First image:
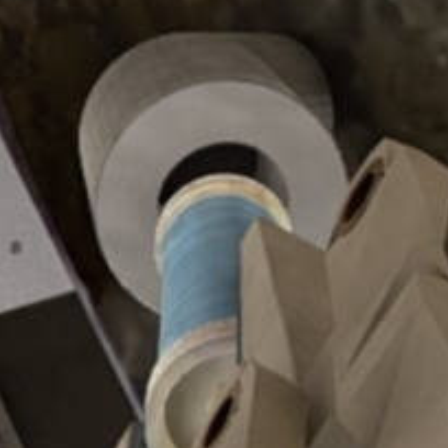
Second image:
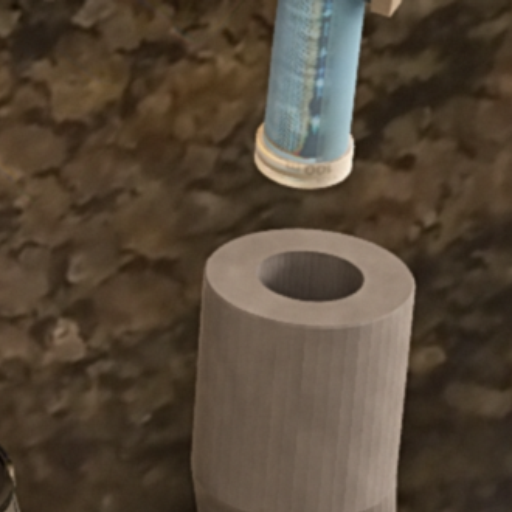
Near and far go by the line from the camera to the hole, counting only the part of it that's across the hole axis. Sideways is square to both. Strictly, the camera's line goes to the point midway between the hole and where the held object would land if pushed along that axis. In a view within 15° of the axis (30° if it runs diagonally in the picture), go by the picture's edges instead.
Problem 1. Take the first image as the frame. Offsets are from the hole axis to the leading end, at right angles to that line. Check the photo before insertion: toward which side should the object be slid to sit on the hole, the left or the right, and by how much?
The right, 2.4 mm
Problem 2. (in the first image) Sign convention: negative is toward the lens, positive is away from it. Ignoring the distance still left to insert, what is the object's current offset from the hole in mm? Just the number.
-6.1
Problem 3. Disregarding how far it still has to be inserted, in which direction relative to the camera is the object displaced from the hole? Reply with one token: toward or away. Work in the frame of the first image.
toward
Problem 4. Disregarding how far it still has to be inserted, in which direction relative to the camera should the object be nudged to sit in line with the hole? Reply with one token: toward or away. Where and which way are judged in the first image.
away
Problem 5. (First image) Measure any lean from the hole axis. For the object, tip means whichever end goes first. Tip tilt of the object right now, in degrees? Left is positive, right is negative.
-7°
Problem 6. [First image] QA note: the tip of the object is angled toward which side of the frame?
Right
